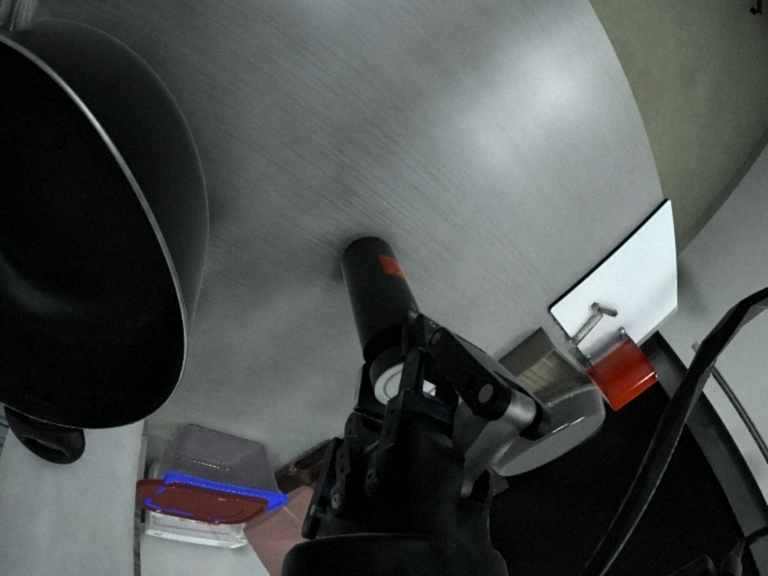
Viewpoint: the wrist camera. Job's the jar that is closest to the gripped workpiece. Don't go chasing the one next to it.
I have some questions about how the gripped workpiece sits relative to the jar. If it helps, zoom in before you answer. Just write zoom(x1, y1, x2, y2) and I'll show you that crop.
zoom(340, 300, 460, 420)
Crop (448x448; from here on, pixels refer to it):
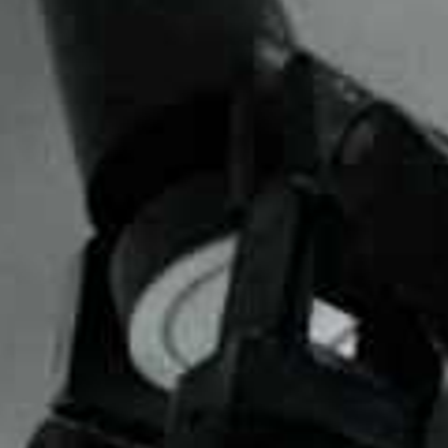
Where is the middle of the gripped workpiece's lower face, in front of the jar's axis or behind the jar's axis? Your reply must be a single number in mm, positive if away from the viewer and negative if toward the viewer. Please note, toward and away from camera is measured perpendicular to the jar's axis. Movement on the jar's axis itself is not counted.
+5.9
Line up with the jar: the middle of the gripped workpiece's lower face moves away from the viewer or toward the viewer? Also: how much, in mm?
toward, 5.9 mm
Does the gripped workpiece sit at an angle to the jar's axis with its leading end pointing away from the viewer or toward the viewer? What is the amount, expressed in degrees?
away, 4.4°
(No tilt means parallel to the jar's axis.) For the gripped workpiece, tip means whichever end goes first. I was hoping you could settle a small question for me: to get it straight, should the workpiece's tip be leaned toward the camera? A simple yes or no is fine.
Yes
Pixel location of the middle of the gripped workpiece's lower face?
[244, 251]
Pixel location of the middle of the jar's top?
[217, 181]
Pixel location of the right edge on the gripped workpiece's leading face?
[372, 206]
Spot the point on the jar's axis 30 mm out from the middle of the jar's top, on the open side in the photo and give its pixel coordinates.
[273, 345]
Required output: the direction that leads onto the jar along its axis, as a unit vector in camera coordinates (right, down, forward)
[-0.23, -0.64, 0.73]
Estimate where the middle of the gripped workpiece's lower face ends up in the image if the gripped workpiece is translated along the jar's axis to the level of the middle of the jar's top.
[228, 201]
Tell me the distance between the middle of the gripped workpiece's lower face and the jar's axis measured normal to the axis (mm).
5.9 mm
